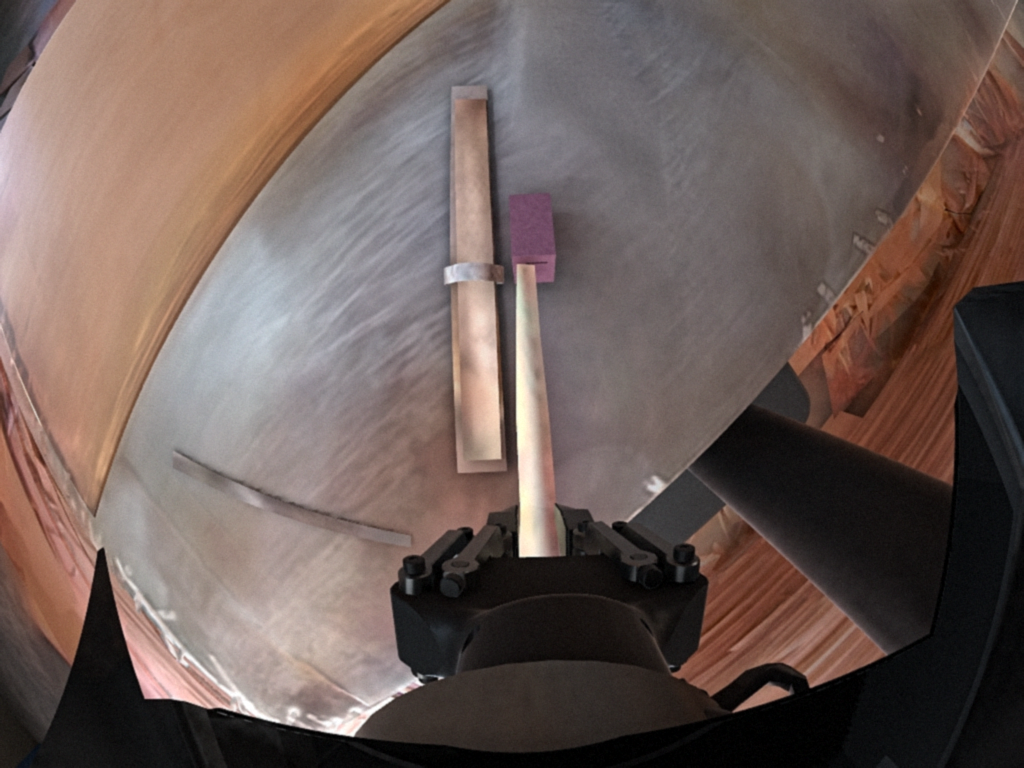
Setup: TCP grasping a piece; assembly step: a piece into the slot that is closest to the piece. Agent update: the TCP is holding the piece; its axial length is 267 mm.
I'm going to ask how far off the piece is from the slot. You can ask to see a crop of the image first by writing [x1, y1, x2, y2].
[480, 220, 580, 320]
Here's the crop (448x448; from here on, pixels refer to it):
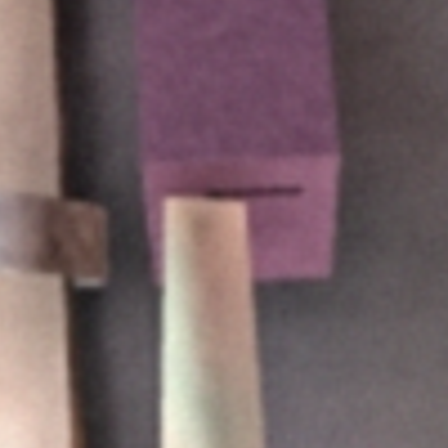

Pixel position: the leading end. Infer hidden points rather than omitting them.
[204, 199]

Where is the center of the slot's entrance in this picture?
[253, 192]

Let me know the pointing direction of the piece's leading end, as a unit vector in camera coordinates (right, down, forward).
[-0.02, -0.92, 0.39]

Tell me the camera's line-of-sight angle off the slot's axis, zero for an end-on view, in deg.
61.3

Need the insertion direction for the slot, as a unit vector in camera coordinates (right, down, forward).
[-0.04, -0.97, 0.23]

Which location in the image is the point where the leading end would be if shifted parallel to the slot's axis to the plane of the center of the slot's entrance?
[204, 193]

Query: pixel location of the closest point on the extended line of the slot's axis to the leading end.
[253, 198]

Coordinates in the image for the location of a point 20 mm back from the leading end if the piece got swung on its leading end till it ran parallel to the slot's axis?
[211, 320]

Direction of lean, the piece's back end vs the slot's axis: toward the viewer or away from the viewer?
toward

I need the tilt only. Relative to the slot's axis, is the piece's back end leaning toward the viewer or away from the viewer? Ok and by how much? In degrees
9.3 degrees toward
